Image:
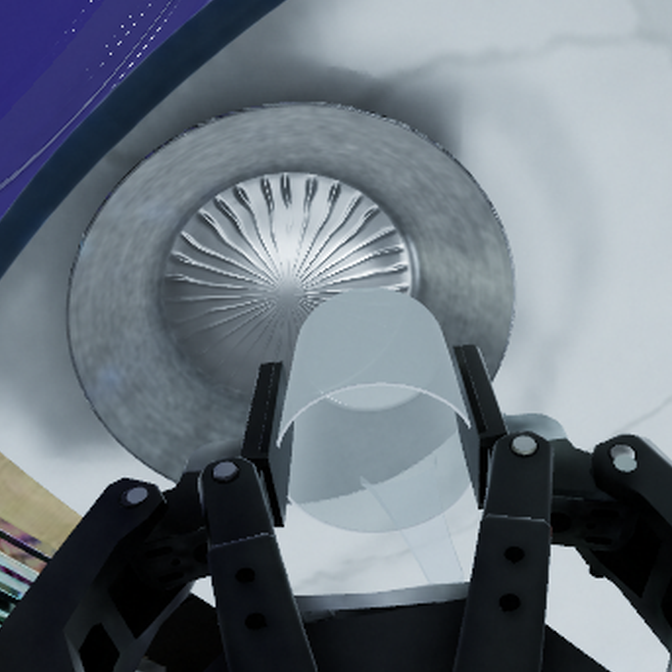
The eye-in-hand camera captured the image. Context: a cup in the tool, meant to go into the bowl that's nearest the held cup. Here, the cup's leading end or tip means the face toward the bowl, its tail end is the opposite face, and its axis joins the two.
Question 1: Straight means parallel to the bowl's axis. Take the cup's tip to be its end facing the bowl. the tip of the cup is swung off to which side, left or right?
right
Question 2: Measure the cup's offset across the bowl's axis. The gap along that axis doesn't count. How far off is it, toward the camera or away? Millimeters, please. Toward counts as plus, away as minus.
-9 mm
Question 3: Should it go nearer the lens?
Yes
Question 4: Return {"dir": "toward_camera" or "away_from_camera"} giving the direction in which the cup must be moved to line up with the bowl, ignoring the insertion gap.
{"dir": "toward_camera"}
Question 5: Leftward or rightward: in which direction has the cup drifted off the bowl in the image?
Rightward
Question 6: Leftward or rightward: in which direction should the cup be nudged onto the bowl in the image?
Leftward
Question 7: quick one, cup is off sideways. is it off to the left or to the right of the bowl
to the right
